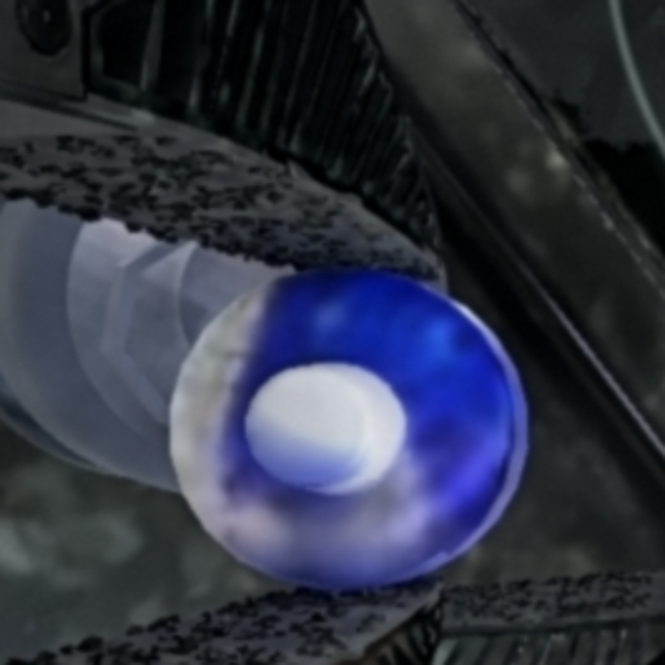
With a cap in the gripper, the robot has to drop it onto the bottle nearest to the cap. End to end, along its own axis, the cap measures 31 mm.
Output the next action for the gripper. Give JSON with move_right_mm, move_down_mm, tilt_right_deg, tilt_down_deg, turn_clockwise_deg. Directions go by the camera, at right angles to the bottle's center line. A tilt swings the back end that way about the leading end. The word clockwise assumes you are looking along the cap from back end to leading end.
{"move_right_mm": -7.9, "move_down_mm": -9.3, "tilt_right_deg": 19, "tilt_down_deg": 5, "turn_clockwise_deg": 0}

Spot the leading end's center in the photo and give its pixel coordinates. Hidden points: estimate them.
(369, 429)

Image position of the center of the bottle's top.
(233, 328)

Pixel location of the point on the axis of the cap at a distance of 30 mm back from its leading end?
(311, 426)

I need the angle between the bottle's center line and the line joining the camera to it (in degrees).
7°

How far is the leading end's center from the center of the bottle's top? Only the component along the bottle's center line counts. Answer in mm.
Can't tell exactly from nearly end-on: about 24 to 50 mm. A look from the side would help.

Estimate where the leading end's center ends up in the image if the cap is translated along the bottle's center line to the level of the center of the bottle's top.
(313, 411)

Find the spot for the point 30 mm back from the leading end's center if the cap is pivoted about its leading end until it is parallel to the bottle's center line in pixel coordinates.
(437, 451)
